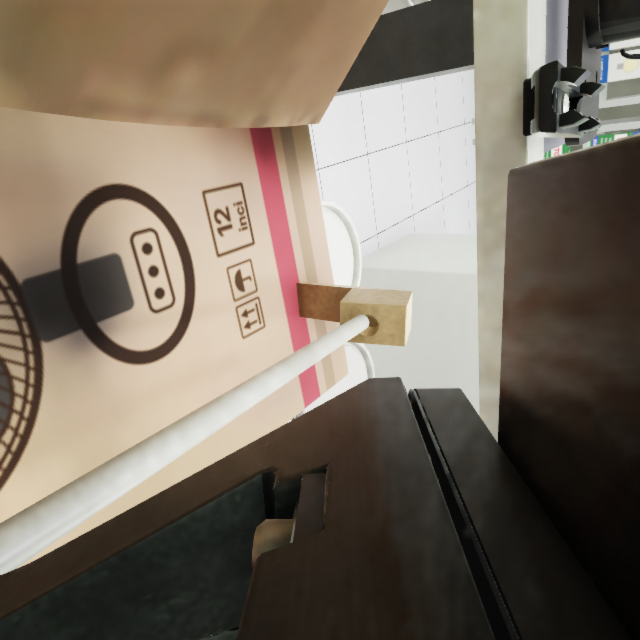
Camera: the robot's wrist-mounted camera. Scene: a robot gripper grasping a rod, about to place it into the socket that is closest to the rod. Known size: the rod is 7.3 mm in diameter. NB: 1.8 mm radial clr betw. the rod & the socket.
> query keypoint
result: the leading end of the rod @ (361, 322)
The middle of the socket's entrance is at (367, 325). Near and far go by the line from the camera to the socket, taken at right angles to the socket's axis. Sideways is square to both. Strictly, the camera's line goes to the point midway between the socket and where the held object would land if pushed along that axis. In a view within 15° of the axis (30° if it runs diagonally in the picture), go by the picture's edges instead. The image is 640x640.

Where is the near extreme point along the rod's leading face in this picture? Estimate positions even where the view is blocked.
(365, 315)
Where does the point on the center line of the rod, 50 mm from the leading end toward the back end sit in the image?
(321, 347)
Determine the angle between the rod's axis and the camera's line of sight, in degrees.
21.7°
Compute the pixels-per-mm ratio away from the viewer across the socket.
2.0
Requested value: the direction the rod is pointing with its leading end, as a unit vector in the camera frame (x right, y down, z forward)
[0.39, -0.19, 0.90]
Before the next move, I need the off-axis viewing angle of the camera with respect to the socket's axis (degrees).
20.1°
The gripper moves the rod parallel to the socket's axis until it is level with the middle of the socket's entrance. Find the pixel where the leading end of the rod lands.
(362, 320)
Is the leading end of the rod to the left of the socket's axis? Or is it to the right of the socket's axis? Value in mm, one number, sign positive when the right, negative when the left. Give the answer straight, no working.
-3
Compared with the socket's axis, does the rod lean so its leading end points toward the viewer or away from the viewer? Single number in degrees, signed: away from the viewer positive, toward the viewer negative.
0.5
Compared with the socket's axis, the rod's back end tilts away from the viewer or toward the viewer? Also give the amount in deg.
Toward, 0.5°
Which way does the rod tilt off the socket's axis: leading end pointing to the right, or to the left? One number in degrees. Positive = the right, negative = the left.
9.1
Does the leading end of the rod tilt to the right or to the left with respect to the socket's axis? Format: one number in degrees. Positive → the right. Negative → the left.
9.1
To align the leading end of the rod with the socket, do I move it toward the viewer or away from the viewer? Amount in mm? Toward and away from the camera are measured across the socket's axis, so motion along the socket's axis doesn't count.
Away, 1 mm
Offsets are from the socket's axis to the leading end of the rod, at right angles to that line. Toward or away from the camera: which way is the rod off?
Toward the camera
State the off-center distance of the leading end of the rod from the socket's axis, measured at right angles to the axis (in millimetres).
3 mm
